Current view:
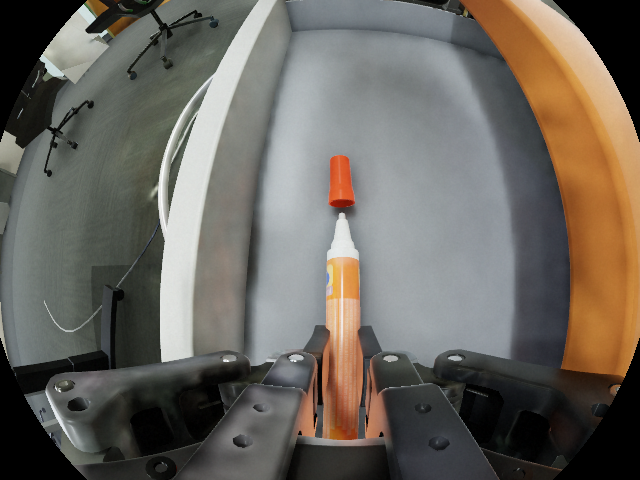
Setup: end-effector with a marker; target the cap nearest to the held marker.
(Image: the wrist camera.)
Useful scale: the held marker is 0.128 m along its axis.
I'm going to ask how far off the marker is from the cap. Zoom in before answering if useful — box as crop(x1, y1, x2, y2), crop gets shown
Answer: crop(280, 180, 380, 280)
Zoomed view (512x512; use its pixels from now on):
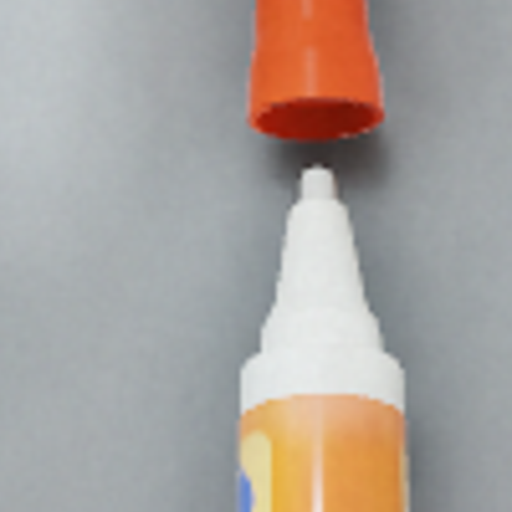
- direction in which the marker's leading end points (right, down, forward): [0.03, -0.90, 0.44]
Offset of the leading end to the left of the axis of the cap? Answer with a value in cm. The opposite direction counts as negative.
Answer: 0.0
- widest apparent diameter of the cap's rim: 121 px
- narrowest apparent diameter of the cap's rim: 39 px
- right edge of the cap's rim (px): (377, 117)
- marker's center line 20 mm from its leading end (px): (321, 341)
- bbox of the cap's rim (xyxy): [256, 99, 377, 138]
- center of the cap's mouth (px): (316, 120)
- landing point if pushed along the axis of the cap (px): (316, 133)
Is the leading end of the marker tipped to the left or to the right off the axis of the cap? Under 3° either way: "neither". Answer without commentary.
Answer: neither
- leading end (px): (317, 172)
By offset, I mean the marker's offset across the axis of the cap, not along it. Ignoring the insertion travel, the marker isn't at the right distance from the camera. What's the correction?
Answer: Bring it closer to the camera.
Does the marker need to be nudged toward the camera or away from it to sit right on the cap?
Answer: Toward it
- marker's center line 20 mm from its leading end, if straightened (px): (324, 356)
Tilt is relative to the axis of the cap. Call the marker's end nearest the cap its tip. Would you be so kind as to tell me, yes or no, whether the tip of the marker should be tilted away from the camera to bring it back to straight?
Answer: No
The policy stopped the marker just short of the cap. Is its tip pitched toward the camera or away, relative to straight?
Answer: Its tip is pitched away from the camera.
